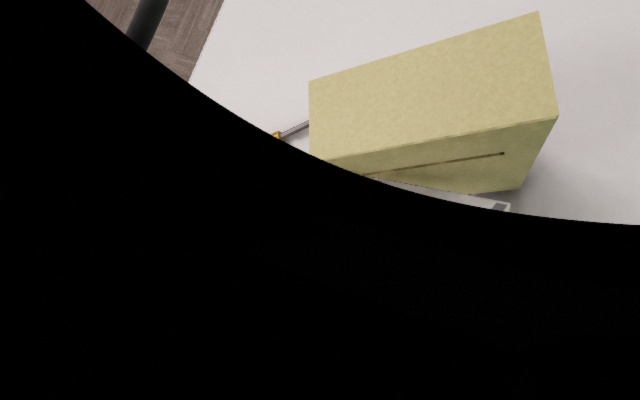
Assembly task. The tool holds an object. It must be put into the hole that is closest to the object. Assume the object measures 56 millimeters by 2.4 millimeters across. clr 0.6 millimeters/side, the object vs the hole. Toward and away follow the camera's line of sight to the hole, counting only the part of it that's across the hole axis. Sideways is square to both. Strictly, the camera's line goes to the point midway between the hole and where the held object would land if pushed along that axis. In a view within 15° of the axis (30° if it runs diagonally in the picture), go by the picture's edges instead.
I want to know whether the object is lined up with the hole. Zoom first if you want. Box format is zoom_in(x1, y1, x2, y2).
zoom_in(250, 30, 550, 330)
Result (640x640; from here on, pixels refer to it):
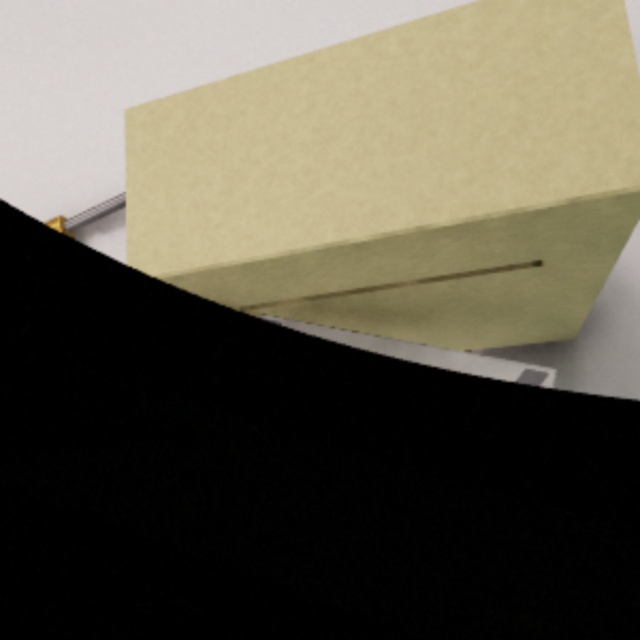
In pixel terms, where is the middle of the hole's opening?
(378, 288)
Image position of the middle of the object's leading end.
(396, 340)
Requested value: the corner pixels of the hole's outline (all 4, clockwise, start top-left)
(237, 307), (546, 259), (544, 265), (242, 311)
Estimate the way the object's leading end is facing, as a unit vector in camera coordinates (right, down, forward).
[0.28, -0.95, 0.13]
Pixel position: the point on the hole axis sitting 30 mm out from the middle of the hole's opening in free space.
(393, 440)
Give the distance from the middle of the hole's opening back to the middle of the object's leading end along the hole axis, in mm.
9.8 mm
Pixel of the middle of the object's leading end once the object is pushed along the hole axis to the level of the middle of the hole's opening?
(391, 292)
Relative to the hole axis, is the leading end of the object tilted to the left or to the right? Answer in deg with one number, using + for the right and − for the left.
18
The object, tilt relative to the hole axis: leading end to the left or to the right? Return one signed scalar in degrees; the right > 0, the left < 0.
18
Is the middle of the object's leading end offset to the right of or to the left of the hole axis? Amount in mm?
Right, 2.3 mm
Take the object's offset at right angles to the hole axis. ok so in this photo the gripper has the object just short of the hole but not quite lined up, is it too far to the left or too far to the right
too far to the right
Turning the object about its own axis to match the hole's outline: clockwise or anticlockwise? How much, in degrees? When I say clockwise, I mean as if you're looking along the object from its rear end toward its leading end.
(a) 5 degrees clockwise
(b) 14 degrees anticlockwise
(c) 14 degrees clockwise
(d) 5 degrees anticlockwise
d
